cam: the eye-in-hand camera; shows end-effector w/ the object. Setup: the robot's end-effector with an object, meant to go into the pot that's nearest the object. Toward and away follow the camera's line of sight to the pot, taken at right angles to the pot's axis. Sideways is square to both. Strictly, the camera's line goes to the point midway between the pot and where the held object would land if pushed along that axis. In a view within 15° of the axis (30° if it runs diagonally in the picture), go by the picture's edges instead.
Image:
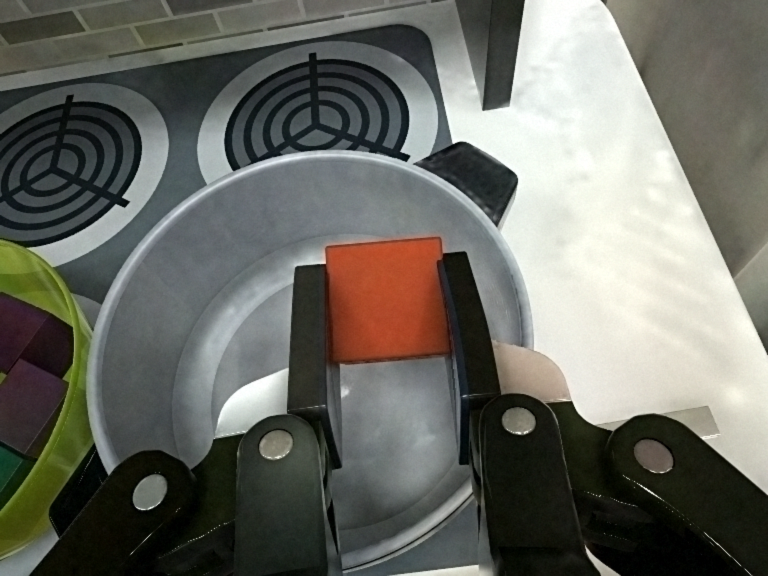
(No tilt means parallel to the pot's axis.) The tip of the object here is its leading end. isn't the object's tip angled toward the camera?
no
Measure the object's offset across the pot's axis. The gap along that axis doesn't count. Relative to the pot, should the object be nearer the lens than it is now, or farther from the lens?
Farther
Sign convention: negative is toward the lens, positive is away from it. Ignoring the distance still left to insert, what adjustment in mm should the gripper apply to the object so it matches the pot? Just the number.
13.4
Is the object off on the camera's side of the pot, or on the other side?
the camera's side
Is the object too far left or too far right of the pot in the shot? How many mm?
Right, 22.2 mm
